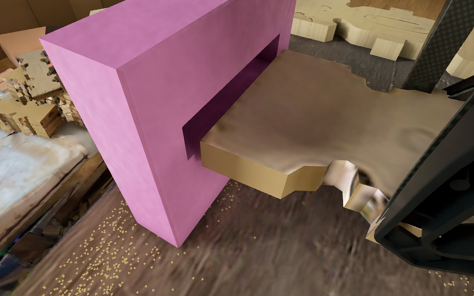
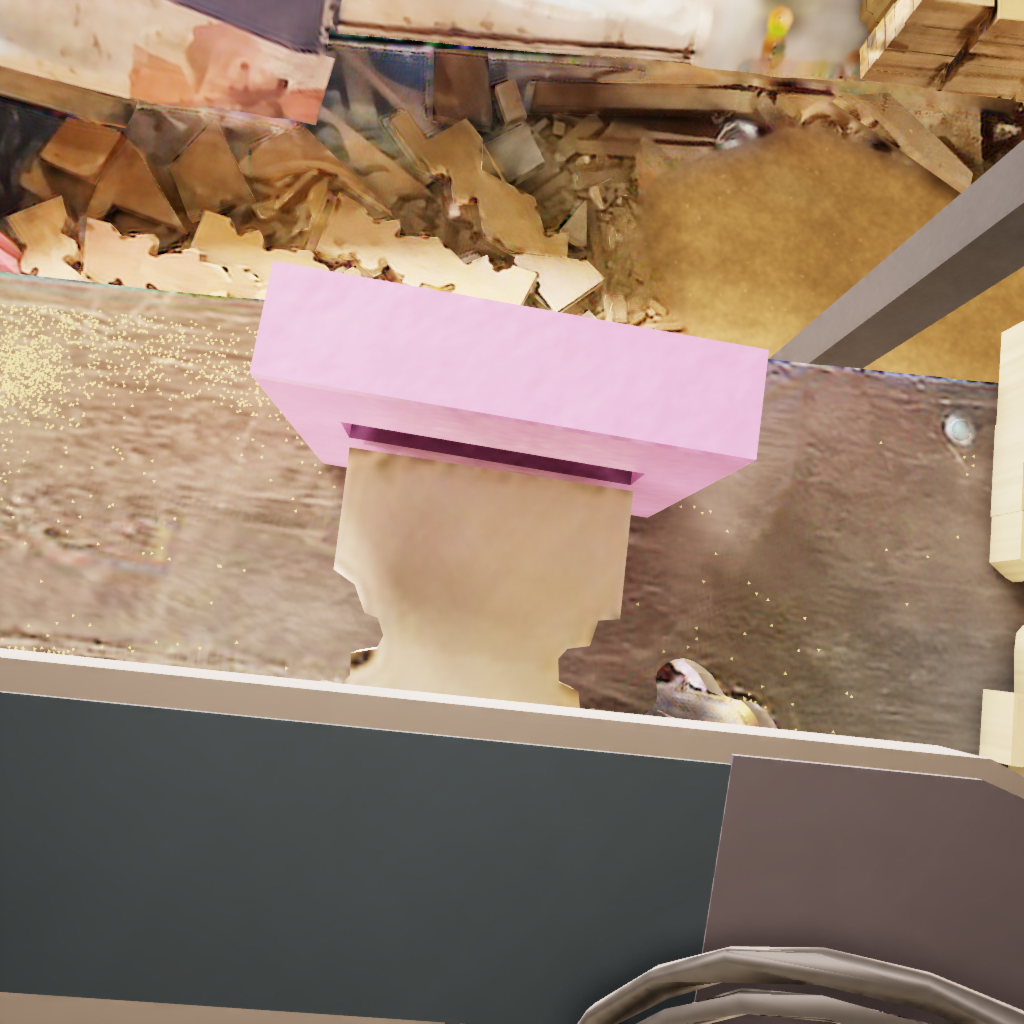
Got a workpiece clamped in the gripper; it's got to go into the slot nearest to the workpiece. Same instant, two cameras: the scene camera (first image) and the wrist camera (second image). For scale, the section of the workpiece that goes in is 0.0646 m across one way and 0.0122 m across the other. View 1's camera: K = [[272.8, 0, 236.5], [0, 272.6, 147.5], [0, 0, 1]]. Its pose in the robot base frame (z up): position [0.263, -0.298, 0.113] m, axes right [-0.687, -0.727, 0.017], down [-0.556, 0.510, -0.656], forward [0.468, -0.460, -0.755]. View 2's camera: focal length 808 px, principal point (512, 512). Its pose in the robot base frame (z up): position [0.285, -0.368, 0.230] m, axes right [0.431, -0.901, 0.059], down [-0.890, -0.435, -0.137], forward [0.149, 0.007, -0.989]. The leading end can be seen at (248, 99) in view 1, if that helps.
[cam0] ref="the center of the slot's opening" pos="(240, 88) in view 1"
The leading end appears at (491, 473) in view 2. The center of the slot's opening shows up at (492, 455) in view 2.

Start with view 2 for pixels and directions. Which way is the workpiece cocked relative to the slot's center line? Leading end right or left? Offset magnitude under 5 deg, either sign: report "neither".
neither
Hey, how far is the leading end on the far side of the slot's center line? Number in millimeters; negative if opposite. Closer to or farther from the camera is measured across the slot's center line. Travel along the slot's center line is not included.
4.1
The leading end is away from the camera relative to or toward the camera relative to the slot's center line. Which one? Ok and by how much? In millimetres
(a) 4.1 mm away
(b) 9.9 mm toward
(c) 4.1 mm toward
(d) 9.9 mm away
a
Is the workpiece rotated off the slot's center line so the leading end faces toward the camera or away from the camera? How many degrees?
Away, 1 deg
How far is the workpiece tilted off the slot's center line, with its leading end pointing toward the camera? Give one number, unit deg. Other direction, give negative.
-1
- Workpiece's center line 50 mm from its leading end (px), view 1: (386, 147)
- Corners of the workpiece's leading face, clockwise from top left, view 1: (283, 48), (279, 72), (201, 166), (198, 140)
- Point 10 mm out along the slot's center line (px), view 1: (264, 96)
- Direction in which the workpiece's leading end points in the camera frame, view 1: [-0.87, -0.37, 0.32]
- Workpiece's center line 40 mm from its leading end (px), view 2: (465, 646)
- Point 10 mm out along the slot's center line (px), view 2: (485, 498)
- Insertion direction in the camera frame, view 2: [0.15, -0.98, 0.14]
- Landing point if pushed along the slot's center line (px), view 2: (493, 459)
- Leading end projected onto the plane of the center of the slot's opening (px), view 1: (240, 96)
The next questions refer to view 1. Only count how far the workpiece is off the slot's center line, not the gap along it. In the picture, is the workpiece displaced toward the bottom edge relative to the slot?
Yes
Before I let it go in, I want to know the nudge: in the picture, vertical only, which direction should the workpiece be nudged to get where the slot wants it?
Up
